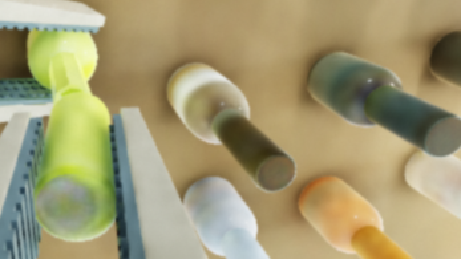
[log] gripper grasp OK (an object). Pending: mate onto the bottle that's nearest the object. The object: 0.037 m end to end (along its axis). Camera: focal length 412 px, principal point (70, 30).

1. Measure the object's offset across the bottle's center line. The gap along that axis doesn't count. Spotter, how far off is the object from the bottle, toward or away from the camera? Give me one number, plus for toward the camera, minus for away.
+3.4 mm

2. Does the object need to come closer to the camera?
No.

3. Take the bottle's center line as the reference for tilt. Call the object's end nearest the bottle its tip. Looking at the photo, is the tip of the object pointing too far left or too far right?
It's pointing too far right.

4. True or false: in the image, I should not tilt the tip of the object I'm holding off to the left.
False

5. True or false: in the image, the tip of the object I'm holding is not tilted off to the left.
True
